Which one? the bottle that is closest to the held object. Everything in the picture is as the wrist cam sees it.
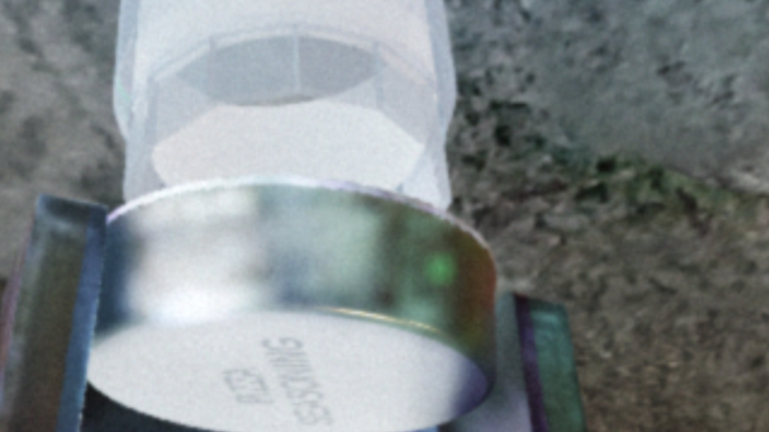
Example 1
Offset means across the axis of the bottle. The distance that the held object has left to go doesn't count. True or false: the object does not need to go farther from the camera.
False

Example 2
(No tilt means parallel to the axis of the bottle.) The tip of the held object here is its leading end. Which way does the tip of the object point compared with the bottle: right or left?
Right

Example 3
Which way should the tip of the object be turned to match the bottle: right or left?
Left

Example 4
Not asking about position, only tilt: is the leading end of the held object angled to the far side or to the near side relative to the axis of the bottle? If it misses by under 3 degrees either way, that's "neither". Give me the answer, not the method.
Near side

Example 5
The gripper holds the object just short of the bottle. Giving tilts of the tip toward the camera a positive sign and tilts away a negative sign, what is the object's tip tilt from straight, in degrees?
+13°
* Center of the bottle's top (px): [288, 197]
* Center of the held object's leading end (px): [291, 262]
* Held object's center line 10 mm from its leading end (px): [287, 348]
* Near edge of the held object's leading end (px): [284, 172]
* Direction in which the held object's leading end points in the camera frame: [0.06, -0.87, 0.50]
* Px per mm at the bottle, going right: 8.5
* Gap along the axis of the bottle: 10.9 mm
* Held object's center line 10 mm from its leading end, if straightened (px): [294, 339]
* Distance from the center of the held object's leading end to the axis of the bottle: 2.2 mm
